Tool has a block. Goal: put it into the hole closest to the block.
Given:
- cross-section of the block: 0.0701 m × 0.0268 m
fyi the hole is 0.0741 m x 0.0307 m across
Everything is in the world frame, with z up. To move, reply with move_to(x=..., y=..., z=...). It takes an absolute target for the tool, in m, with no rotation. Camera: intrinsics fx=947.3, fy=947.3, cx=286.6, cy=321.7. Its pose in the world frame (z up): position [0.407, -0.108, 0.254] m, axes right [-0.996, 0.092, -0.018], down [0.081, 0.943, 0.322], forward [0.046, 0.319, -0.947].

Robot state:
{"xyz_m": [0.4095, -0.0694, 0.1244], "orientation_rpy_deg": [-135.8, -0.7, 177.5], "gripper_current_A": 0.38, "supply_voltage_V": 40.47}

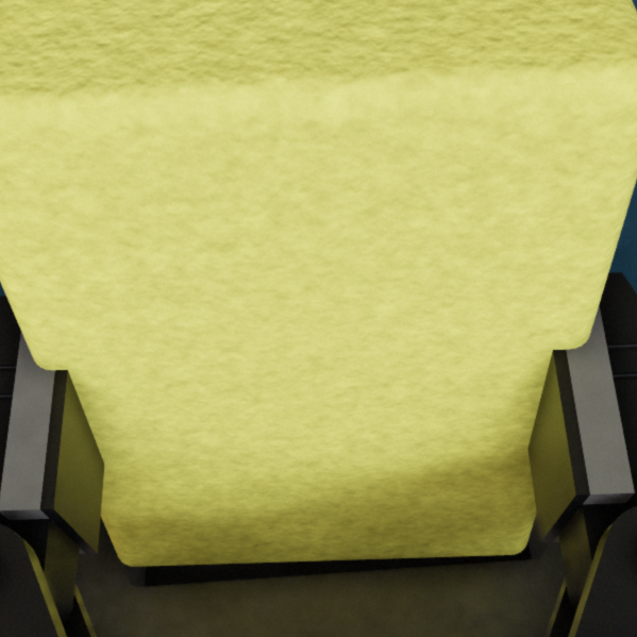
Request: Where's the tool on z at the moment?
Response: 0.1244 m
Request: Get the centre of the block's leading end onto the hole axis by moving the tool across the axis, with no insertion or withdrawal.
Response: move_to(x=0.4078, y=-0.0703, z=0.1230)
